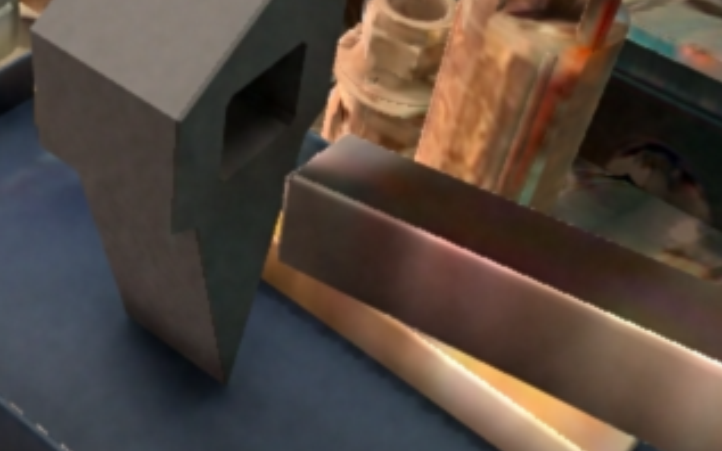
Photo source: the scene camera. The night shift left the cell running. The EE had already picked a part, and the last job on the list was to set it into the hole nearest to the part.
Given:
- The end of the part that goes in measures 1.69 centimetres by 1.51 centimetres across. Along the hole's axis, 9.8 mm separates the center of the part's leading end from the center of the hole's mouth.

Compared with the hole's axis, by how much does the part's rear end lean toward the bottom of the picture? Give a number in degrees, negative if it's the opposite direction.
-7
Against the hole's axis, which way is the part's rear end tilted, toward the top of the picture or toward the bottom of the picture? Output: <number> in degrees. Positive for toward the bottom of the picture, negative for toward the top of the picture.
-7
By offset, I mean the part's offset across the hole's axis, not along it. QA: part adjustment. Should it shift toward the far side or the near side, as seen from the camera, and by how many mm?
Near side, 6.3 mm
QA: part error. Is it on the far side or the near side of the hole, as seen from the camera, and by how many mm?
Far side, 6.3 mm
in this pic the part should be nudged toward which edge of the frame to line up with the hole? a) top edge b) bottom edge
a
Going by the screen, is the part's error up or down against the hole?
The error is down on the screen.
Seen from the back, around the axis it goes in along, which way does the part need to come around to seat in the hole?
Counterclockwise
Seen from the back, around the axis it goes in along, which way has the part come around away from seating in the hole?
Clockwise
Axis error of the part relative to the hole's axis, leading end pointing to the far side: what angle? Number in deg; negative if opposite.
5
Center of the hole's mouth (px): (263, 112)
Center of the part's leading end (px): (308, 194)
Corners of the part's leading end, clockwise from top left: (280, 172), (346, 127), (332, 214), (269, 262)
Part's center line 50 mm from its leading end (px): (650, 350)
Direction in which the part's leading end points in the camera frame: [-0.81, -0.39, 0.44]
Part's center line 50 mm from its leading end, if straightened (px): (628, 392)
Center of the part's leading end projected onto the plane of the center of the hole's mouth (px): (254, 160)
